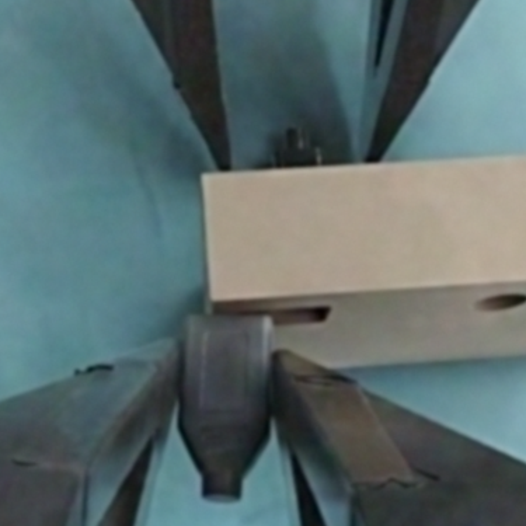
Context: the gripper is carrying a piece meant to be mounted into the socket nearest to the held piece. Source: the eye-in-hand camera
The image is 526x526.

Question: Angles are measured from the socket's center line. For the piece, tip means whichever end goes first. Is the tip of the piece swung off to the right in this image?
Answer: Yes.
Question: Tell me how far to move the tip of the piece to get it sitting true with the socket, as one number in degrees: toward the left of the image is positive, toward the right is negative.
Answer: 6.4°
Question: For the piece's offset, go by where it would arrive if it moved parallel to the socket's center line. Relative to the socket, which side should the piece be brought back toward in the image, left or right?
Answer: Right
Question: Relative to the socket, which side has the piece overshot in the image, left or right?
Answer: Left
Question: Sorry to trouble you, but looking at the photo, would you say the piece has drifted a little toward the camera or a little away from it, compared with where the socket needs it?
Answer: toward
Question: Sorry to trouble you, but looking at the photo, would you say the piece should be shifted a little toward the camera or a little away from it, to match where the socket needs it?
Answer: away
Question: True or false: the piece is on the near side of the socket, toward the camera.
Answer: True
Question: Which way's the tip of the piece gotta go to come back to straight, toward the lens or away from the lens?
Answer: Toward
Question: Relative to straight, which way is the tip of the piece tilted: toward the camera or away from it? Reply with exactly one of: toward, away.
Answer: away
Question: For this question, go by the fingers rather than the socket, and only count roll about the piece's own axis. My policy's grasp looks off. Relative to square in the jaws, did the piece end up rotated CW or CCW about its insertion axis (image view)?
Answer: CCW
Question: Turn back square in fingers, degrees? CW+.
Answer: +5.7°
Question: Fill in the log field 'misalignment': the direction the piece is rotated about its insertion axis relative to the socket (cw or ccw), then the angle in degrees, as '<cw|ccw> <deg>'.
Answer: ccw 6.0
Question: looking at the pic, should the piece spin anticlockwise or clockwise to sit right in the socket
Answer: clockwise
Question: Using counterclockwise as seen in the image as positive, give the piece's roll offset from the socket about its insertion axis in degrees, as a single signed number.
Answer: 6.0
